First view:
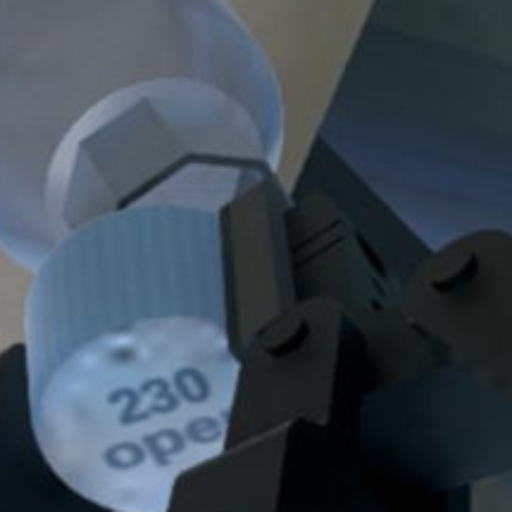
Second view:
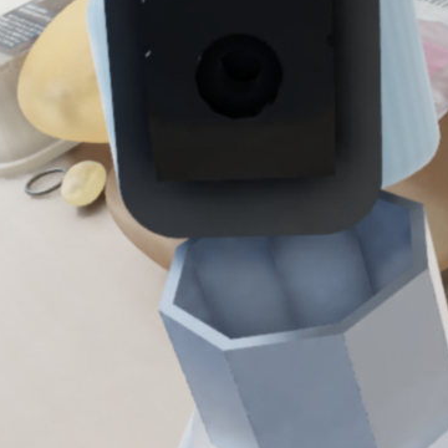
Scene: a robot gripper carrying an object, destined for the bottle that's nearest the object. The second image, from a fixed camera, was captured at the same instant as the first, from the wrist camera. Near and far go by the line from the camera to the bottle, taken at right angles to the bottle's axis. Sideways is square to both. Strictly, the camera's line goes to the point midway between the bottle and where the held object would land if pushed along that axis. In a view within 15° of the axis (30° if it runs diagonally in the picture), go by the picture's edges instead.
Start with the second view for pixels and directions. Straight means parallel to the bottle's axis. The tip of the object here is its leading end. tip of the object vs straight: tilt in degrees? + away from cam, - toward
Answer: -14°
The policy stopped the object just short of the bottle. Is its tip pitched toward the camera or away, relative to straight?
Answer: Its tip is pitched toward the camera.
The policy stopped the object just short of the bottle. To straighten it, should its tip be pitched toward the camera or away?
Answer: Its tip should be pitched away from the camera.
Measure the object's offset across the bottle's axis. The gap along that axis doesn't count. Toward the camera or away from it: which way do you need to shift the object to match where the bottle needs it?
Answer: Toward
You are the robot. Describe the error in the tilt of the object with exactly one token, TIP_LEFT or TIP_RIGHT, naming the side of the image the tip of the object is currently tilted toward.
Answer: TIP_LEFT
